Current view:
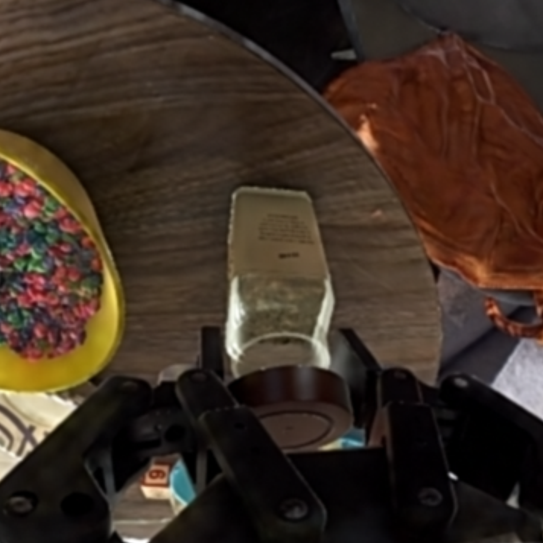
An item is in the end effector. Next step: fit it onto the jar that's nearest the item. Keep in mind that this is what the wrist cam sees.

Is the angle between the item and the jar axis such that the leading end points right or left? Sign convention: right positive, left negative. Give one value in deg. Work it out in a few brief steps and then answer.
Leading end at [283, 399]
10 mm back along its center line: [285, 425]
If it were straight, that would be at [284, 424]
The difference has a component of 0.8 px right
At about 3.06 px/mm, that's 0.8 / 3.06 = 0.3 mm
Its tail end leans asin(0.3 / 10) = 2° that way, so its leading end points left
Final answer: -2
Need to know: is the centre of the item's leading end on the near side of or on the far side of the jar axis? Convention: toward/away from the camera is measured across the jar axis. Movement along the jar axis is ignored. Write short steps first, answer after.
Leading end at [283, 399], jar at [280, 365]
Gap along the axis ≈ 22.6 mm
Pushed straight on, it lands at [280, 348]
Its miss has a component of 16.9 px to the near side
Scale that way ≈ 1.67 px/mm
Offset = 16.9 / 1.67 = 10.1 mm
Final answer: near side
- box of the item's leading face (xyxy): [218, 364, 348, 426]
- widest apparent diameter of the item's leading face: 130 px
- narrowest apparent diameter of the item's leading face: 60 px
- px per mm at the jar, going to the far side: 1.6
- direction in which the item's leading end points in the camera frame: [0.04, -0.71, 0.70]
